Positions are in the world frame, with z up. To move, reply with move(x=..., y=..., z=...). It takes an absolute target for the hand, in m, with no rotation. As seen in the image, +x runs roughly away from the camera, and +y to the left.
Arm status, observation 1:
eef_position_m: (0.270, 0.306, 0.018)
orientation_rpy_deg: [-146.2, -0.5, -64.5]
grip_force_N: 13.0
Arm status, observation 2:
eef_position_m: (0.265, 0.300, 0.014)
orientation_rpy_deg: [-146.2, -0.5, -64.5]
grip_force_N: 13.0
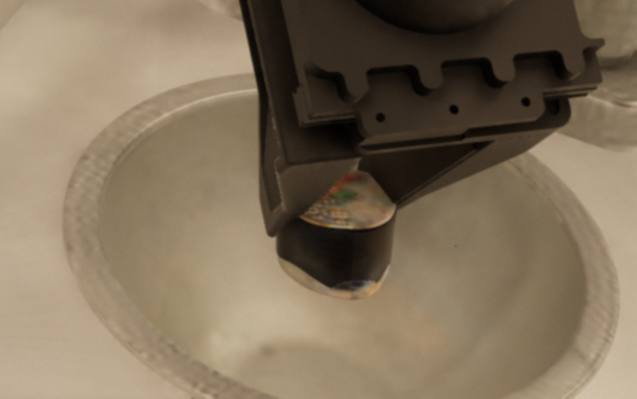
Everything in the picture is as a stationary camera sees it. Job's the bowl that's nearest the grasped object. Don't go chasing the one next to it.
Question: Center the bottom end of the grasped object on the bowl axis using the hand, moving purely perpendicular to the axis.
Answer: move(x=0.281, y=0.297, z=0.014)
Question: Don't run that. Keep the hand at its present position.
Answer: move(x=0.265, y=0.300, z=0.014)
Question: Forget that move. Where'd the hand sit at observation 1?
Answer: (0.270, 0.306, 0.018)
